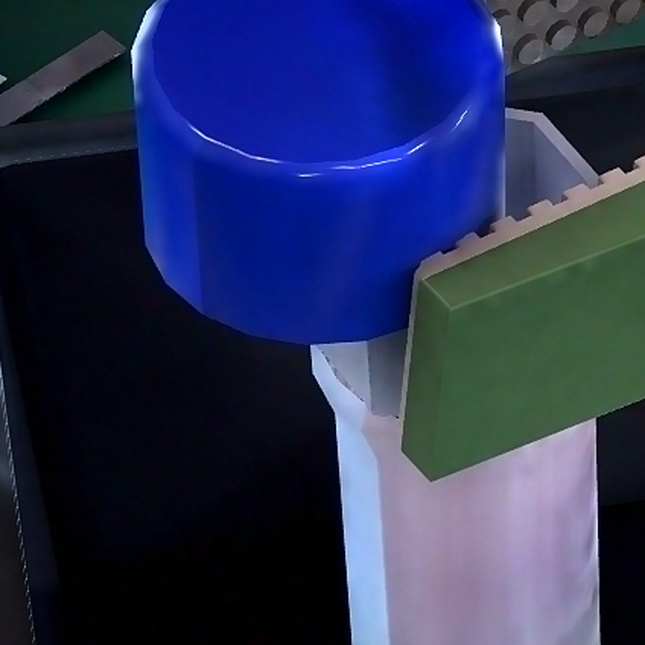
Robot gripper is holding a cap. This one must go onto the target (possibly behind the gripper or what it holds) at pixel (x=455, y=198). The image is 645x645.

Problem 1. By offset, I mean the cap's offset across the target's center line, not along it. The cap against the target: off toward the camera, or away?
toward the camera

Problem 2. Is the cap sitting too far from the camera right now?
No

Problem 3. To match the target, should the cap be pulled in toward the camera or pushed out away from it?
Pushed out

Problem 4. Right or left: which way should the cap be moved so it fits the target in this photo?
right
